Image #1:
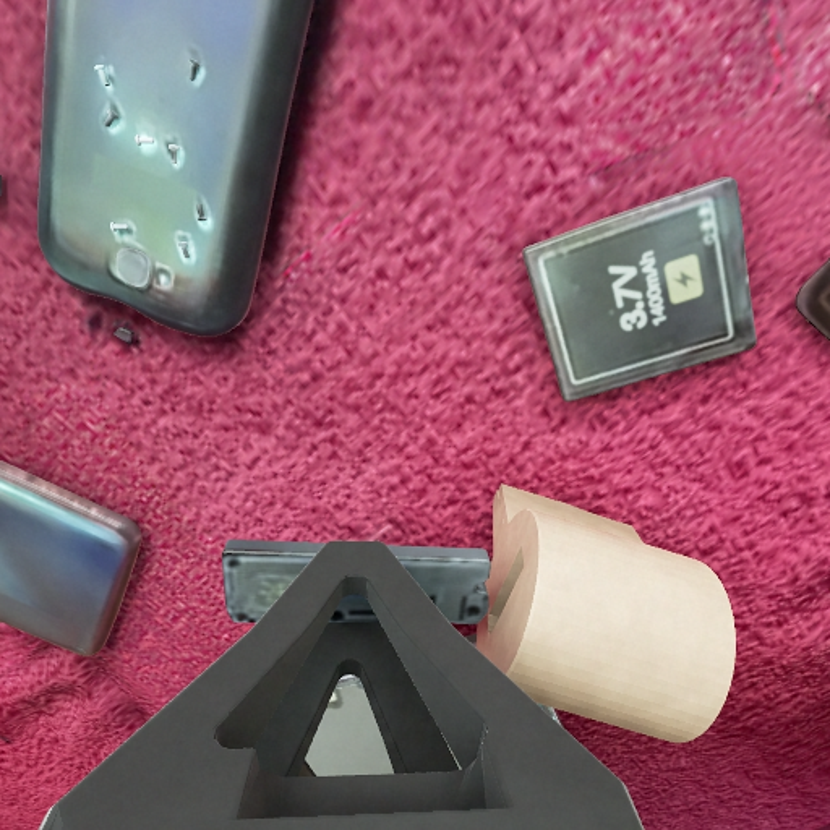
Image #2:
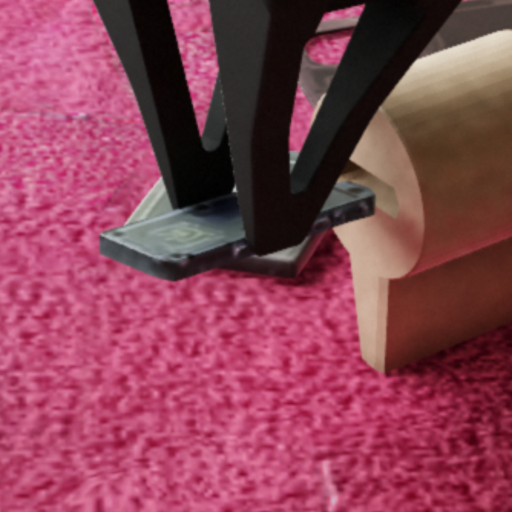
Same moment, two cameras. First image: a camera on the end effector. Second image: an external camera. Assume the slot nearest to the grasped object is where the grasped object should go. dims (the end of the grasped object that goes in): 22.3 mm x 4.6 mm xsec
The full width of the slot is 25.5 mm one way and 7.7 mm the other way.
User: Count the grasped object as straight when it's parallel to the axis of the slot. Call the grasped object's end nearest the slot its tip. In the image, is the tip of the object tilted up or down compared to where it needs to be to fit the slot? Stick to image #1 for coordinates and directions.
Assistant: up
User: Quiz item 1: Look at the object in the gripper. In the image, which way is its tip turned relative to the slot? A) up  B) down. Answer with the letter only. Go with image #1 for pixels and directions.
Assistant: A
